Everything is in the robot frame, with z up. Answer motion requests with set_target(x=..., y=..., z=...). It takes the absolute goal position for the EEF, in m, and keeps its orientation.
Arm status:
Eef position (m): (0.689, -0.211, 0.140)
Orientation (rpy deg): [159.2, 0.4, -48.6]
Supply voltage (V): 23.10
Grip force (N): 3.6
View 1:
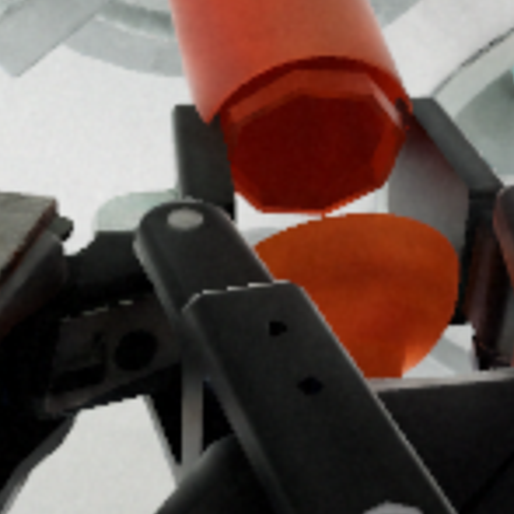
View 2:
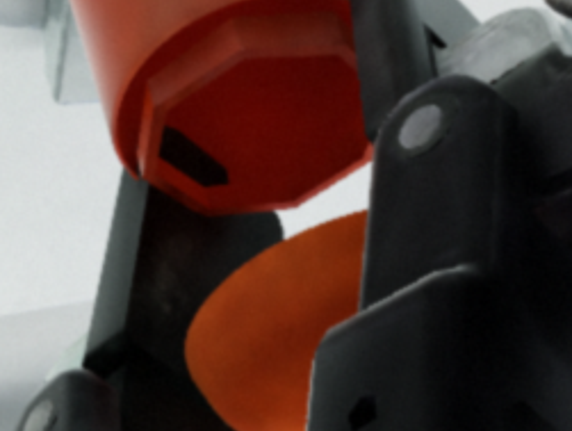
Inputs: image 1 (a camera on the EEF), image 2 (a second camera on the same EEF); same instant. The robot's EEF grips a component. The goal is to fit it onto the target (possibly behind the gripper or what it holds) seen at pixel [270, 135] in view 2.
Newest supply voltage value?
23.10 V
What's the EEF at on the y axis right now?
-0.211
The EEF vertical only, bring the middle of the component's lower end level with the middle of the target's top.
set_target(x=0.689, y=-0.211, z=0.118)
